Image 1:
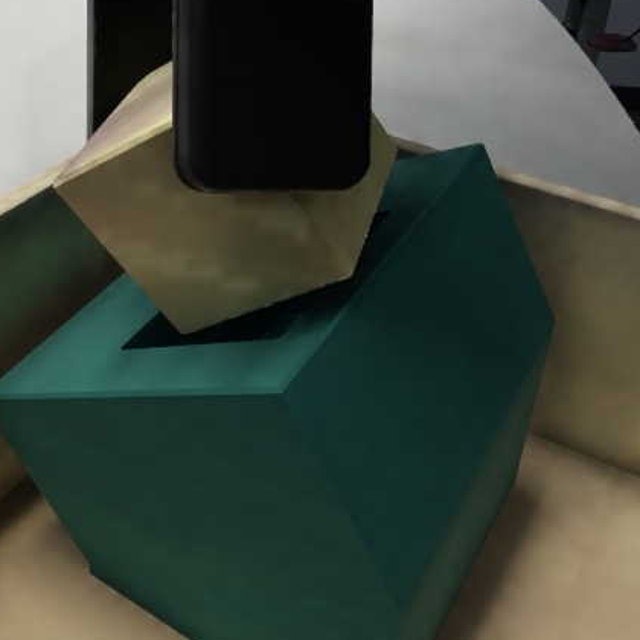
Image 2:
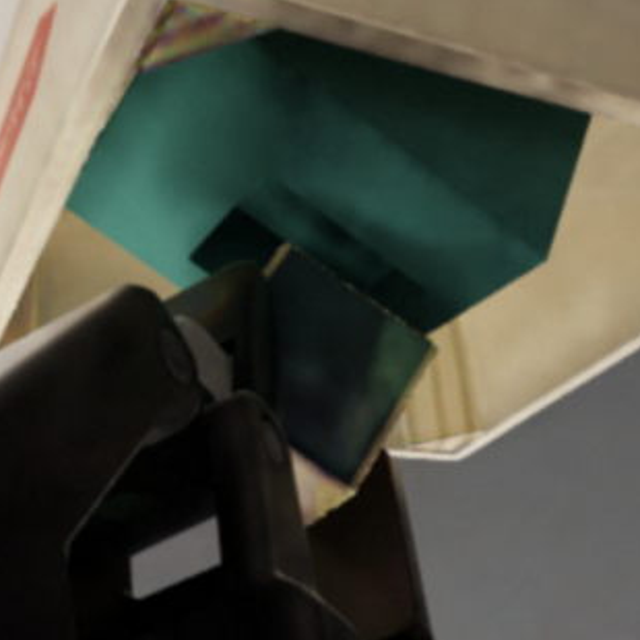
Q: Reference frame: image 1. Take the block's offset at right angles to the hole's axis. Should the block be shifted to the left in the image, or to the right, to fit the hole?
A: It should be shifted to the left.

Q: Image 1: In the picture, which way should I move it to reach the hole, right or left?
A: left

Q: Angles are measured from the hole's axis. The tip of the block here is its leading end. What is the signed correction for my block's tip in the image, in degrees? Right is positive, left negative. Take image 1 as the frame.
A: -10°

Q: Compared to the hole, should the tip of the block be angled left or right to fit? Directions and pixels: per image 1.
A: Left.

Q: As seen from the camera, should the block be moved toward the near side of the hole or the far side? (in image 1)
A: far

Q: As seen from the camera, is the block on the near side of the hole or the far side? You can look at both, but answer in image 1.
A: near

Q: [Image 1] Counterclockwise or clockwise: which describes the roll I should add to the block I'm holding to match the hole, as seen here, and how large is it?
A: Clockwise, 11°.

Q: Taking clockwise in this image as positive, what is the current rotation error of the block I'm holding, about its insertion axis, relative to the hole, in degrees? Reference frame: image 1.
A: -11°

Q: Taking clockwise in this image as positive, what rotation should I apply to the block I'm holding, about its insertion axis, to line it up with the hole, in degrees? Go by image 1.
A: +11°

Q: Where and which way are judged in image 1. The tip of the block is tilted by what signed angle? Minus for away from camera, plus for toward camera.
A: -3°

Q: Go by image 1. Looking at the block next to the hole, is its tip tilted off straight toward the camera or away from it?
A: Its tip is tilted off away from the camera.
